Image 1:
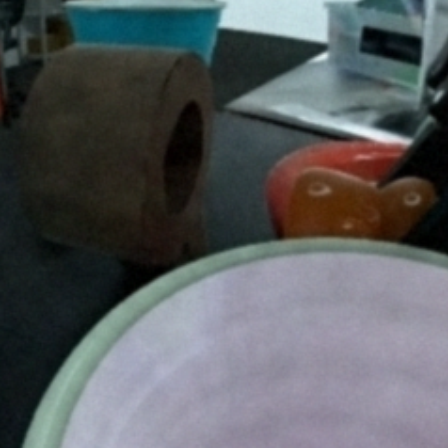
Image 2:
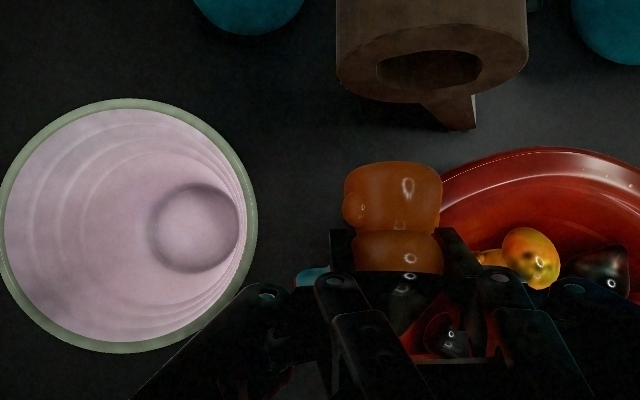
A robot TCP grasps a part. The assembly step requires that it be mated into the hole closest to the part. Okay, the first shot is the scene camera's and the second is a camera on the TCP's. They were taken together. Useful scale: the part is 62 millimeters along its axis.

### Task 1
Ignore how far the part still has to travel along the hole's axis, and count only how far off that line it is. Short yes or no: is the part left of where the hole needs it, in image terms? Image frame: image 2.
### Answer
Yes

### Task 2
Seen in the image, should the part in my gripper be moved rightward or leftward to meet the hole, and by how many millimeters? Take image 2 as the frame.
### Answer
Rightward, 14.5 mm

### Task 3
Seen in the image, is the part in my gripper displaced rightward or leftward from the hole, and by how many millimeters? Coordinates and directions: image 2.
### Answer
Leftward, 14.5 mm

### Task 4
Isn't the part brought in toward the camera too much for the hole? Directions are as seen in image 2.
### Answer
No

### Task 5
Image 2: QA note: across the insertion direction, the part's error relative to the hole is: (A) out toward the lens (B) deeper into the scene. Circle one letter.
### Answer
B

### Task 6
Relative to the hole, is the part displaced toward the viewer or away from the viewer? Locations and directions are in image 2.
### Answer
Away from the viewer

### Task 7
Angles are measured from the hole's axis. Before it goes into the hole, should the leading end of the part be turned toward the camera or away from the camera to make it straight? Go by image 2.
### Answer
toward

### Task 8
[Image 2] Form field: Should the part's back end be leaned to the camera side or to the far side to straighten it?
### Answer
The back end should be leaned 7° to the far side.
